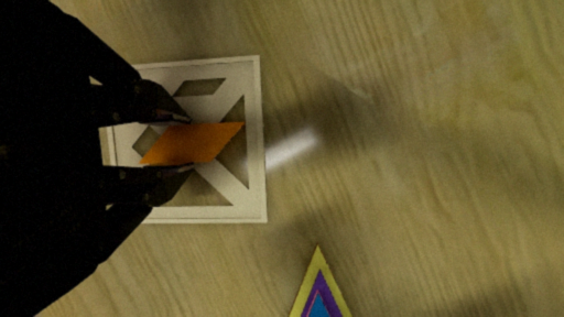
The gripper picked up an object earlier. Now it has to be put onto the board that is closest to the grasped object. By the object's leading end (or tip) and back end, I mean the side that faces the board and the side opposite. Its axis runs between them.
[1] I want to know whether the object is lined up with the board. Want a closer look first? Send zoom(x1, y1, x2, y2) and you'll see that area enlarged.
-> zoom(40, 27, 330, 317)
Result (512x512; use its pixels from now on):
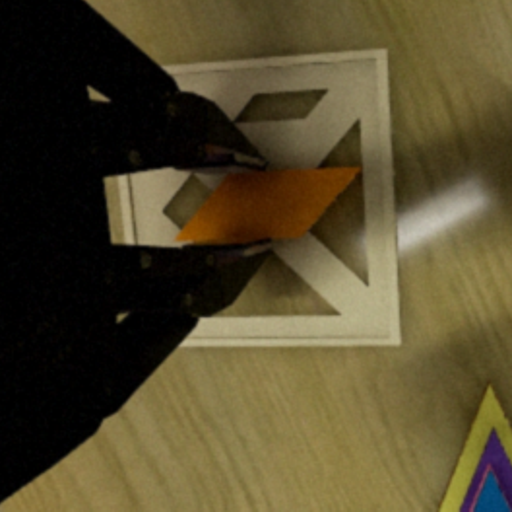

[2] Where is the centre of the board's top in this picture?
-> (255, 207)

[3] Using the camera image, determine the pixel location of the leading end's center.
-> (267, 205)

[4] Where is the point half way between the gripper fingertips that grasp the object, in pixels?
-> (239, 206)

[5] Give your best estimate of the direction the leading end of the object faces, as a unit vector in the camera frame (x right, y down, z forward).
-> [0.08, -0.10, 0.99]

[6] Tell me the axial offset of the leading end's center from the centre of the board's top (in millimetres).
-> 3.0

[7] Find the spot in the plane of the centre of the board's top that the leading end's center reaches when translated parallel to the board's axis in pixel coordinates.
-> (270, 204)

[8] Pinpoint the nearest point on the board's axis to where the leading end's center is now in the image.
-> (251, 207)

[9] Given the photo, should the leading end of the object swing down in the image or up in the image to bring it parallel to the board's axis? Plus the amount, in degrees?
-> 0°

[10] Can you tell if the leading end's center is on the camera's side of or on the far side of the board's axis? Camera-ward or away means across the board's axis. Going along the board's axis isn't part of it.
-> Camera's side

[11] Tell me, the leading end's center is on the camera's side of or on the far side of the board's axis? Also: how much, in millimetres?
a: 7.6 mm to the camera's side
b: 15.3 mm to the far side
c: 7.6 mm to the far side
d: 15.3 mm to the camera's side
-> a

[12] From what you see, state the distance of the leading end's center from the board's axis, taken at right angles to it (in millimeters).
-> 7.6

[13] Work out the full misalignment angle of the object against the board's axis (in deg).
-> 1
